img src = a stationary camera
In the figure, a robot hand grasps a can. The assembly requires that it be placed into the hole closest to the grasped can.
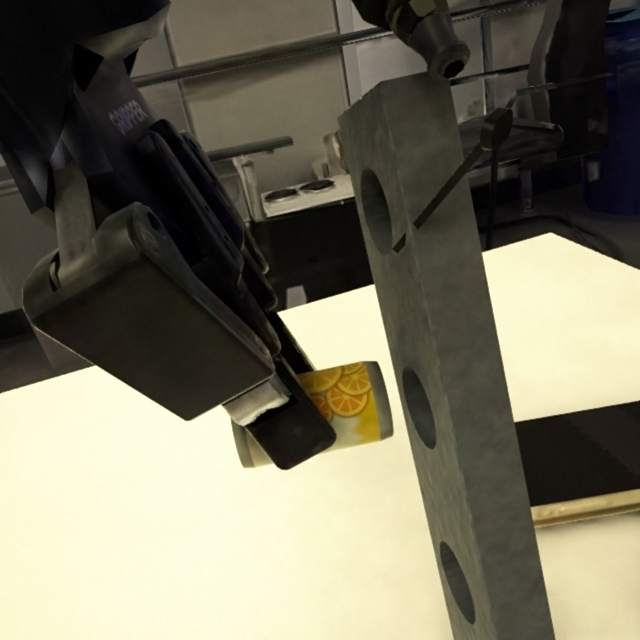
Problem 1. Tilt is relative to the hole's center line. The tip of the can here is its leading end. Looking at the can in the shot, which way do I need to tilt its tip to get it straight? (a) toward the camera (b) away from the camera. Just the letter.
b
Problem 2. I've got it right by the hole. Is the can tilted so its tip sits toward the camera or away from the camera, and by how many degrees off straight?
Tip toward the camera, 6.2°
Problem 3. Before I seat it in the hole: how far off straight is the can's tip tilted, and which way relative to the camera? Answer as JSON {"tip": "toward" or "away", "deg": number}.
{"tip": "toward", "deg": 6.2}
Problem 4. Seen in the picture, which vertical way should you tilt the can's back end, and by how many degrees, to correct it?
Down, 4.7°
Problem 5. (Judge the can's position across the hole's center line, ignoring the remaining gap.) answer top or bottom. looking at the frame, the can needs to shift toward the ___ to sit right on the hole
bottom
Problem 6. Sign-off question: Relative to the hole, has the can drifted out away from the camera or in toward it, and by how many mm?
Out away from the camera, 3.1 mm
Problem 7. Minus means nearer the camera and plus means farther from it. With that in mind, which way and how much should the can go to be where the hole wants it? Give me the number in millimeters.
-3.1 mm
